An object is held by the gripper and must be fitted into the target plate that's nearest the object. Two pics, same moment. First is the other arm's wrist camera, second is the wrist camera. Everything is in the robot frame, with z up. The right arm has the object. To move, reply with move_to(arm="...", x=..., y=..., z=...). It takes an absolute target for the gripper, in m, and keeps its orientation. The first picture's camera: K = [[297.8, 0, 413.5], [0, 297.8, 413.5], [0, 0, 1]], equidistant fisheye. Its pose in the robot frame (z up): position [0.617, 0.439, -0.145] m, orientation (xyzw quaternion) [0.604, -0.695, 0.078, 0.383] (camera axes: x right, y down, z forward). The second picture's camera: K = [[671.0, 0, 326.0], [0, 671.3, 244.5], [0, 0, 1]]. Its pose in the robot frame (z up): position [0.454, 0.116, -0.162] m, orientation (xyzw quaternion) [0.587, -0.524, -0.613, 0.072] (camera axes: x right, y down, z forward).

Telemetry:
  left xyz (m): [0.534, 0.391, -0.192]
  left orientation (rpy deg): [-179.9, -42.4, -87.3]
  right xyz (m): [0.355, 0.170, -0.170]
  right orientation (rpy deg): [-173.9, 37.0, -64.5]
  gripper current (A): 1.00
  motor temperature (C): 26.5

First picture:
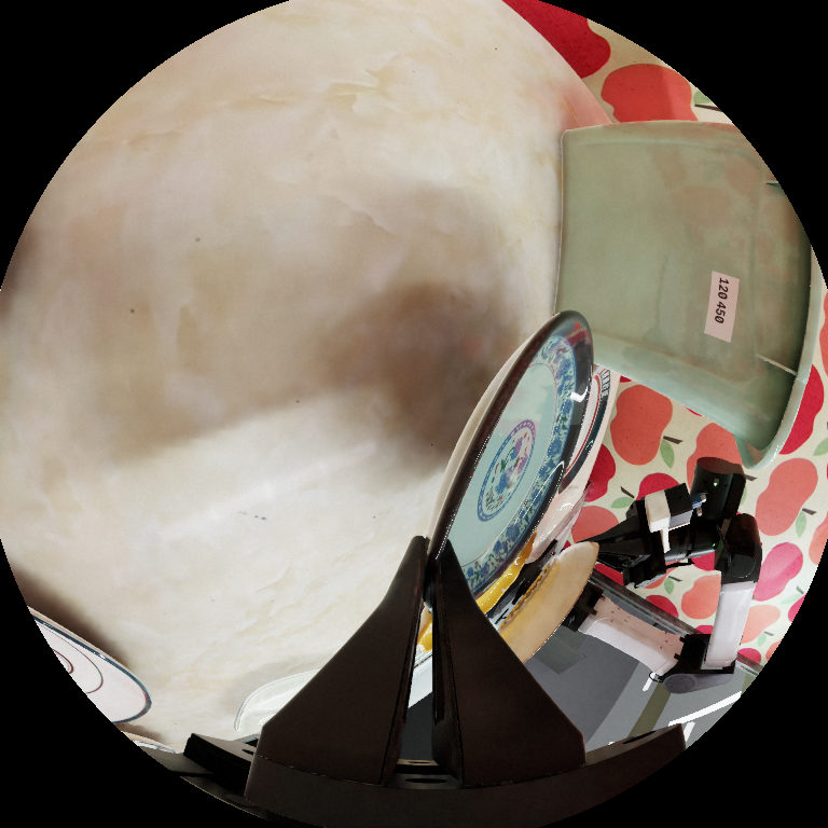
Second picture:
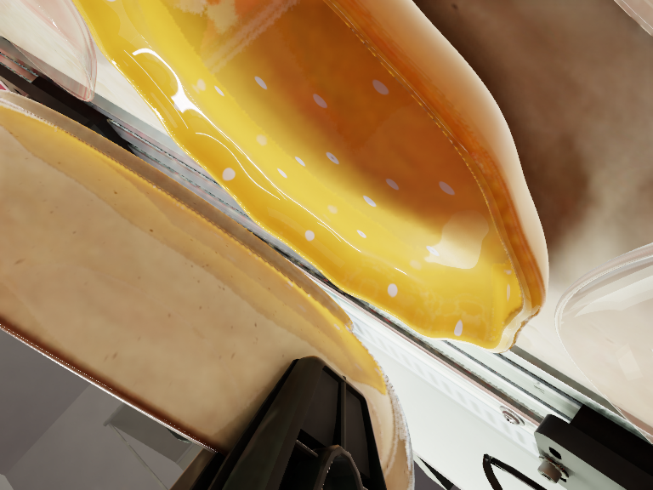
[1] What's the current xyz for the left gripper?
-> [0.534, 0.391, -0.192]
